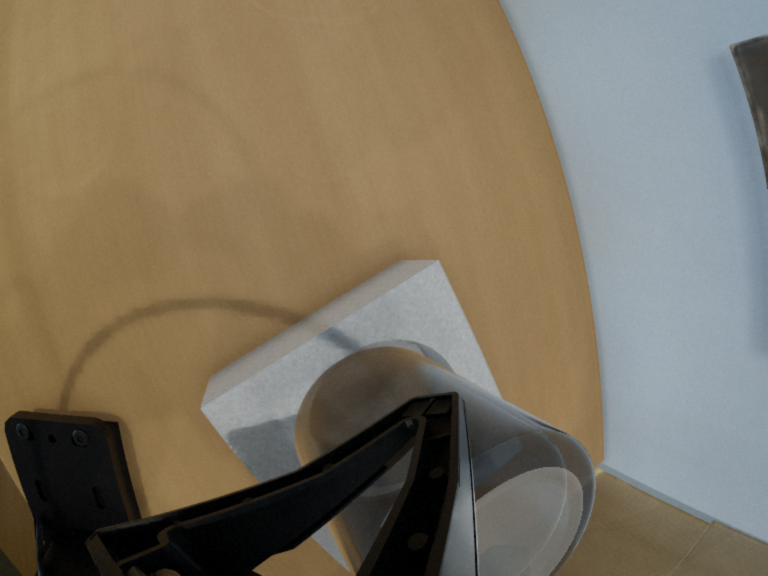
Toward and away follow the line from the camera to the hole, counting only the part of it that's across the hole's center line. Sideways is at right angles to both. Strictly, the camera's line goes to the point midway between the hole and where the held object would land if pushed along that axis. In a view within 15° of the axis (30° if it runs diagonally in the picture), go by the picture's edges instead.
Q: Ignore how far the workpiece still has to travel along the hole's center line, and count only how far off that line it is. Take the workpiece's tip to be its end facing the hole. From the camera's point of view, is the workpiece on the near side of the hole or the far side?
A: The near side.

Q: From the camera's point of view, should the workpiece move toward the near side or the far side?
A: Toward the far side.

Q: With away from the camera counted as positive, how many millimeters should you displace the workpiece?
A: 8.7 mm

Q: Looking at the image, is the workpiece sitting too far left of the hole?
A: Yes

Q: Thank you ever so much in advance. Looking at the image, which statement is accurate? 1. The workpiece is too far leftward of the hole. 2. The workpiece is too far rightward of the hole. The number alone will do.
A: 1

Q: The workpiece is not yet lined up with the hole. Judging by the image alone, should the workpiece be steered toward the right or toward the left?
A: Toward the right
